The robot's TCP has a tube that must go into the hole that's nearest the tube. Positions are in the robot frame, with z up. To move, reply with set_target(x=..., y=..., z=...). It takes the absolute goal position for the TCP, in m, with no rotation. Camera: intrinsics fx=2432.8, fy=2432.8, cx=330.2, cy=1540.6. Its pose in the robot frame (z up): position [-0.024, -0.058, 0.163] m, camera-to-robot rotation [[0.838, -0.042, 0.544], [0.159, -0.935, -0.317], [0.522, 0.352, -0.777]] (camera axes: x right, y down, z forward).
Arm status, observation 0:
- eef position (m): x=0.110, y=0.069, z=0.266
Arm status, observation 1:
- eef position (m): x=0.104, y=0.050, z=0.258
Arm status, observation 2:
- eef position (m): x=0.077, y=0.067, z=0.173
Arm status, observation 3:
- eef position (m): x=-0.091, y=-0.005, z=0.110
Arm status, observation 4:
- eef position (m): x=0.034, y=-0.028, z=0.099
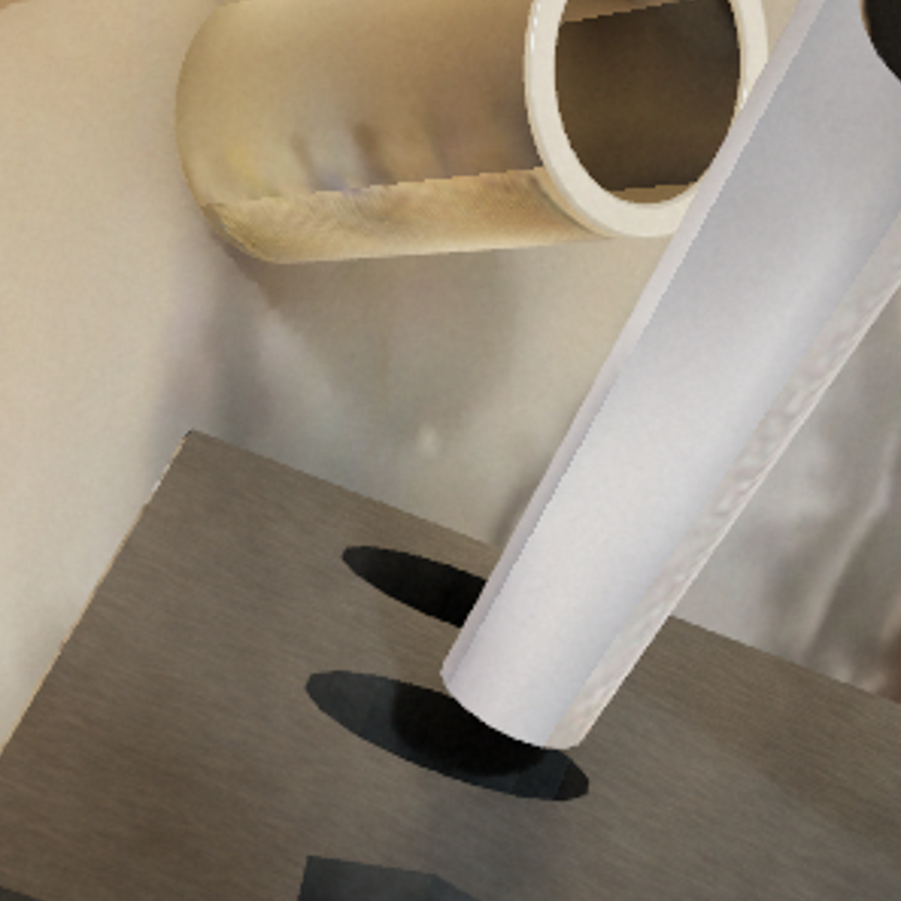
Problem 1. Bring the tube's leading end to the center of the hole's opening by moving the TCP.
set_target(x=0.033, y=-0.030, z=0.096)
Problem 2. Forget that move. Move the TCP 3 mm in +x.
set_target(x=0.037, y=-0.028, z=0.099)
